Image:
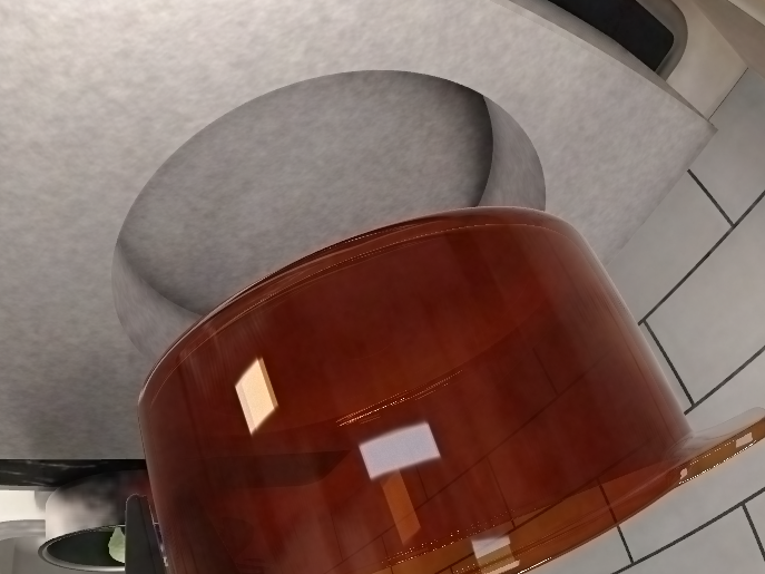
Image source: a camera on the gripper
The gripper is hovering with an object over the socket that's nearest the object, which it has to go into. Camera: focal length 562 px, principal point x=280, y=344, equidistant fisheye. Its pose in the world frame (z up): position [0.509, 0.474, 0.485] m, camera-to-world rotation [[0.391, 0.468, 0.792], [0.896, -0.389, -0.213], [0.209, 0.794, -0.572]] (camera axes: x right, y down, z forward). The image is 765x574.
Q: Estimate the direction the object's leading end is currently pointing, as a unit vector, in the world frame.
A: [-0.24, 0.00, -0.97]

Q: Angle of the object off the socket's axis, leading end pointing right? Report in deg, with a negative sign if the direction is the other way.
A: -1

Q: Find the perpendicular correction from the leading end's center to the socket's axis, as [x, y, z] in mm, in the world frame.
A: [0.0, 0.3, 0.0]

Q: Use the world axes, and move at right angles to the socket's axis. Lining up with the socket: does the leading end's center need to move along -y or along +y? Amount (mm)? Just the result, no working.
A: 0.3 mm +y

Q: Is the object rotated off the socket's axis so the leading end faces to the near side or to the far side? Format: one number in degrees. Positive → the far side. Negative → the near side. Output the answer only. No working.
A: -14

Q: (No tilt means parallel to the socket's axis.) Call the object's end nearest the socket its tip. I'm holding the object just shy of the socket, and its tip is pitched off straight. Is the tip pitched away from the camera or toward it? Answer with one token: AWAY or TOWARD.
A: TOWARD

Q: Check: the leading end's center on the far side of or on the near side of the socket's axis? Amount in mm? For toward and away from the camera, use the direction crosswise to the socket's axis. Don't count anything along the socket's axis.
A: 0.0 mm

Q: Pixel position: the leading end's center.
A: x=368, y=345

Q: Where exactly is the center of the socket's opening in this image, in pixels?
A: x=344, y=277

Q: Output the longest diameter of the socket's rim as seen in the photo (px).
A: 448

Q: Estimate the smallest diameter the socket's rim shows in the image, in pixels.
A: 306

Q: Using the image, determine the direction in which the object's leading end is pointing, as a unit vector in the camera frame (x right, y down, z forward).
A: [-0.30, -0.88, 0.37]

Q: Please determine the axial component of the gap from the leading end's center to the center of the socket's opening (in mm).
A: 15.8

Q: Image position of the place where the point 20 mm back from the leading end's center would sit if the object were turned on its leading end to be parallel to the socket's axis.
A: x=405, y=448

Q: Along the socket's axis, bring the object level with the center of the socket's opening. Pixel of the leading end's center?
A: x=342, y=278

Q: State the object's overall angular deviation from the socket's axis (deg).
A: 14
